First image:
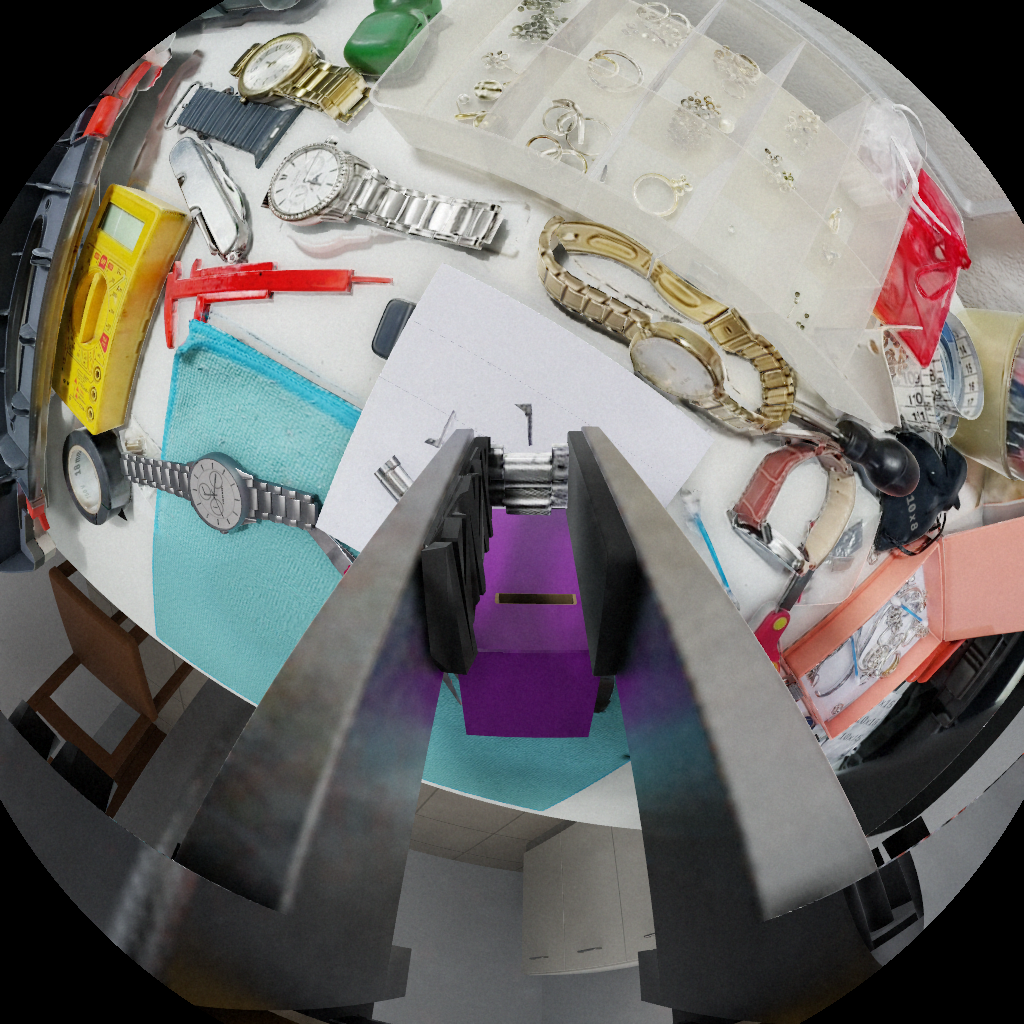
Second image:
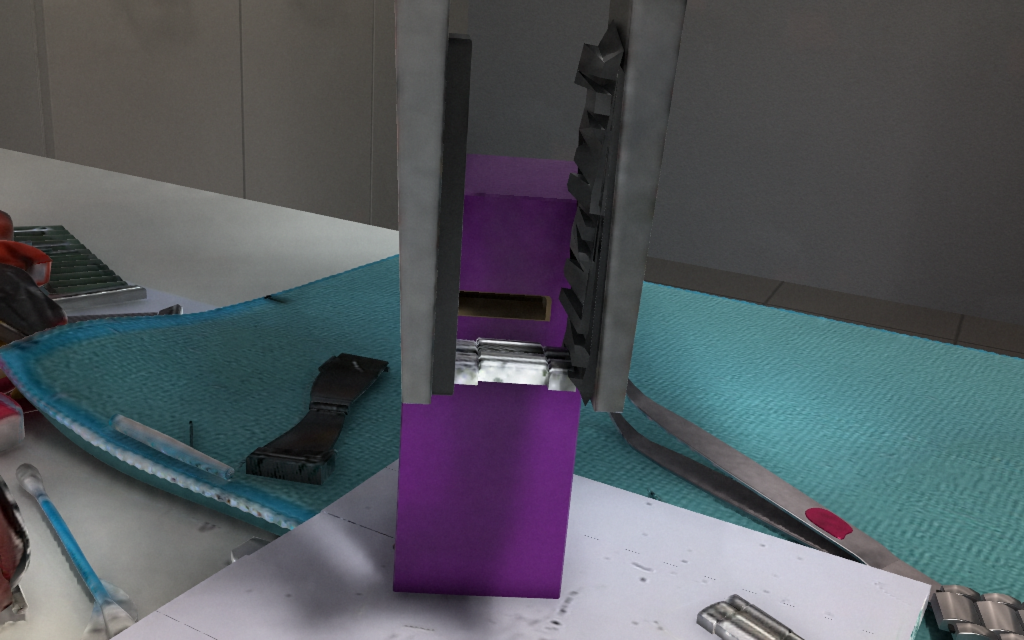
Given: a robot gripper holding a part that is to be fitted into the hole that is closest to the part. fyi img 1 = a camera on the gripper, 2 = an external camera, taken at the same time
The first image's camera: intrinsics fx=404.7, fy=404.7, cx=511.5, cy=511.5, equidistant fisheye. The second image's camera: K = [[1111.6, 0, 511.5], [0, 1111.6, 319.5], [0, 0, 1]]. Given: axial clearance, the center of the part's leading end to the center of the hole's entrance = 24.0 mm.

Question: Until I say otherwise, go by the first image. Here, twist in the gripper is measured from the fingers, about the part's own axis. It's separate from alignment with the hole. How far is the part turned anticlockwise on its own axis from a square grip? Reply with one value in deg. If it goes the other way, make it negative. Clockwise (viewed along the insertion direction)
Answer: -1
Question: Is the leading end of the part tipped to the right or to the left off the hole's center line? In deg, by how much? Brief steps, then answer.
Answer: Leading end at (528, 513)
10 mm back along its center line: (528, 471)
If it were straight, that would be at (529, 469)
The difference has a component of 0.7 px to the left
At about 4.79 px/mm, that's 0.7 / 4.79 = 0.1 mm
Its rear end leans asin(0.1 / 10) = 1° that way, so its leading end points to the right
Final answer: 1° right
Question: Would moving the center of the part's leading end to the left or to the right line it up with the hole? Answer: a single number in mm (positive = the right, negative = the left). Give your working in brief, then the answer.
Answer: Leading end at (528, 513), hole at (535, 598)
Gap along the axis ≈ 24.0 mm
Pushed straight in, it lands at (527, 603)
Its miss has a component of 8.1 px to the left
Scale that way ≈ 4.03 px/mm
Offset = 8.1 / 4.03 = 2.0 mm
Final answer: 2.0
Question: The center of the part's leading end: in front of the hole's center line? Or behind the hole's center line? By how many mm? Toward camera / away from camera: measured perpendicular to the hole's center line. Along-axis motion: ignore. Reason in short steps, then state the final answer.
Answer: The first image: leading end at (528, 513), hole at (535, 598)
The second image: leading end at (507, 346), hole at (492, 305)
Let g be the gap along the axis, d the offset away from the first image's camera, and s the offset to the right in the first image
s ≈ -2.0 mm
In the first image it looks 18.5 mm out along the axis: 0.82 g + 0.58 d + 0.01 s = 18.5
In the second image it looks 6.3 mm out along the axis: 0.33 g + 0.94 d - 0.1 s = 6.3
Solving: g = 23.9 mm, d = -1.9 mm
Final answer: 1.9 mm in front
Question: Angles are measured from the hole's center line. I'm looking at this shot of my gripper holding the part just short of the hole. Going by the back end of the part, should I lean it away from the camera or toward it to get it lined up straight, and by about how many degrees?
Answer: Away from the camera, 6°
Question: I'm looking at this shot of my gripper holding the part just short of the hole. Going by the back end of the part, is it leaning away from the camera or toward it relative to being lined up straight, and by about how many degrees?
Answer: Toward the camera, 6°
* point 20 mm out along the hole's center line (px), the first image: (537, 526)
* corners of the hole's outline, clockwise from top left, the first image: (498, 593), (572, 594), (573, 604), (497, 603)
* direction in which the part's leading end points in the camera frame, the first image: [0.03, 0.88, 0.48]
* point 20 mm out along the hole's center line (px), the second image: (493, 347)
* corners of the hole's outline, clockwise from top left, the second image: (438, 289), (547, 296), (545, 320), (436, 313)
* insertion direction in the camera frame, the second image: [-0.03, -0.34, 0.94]
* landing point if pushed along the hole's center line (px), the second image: (504, 295)
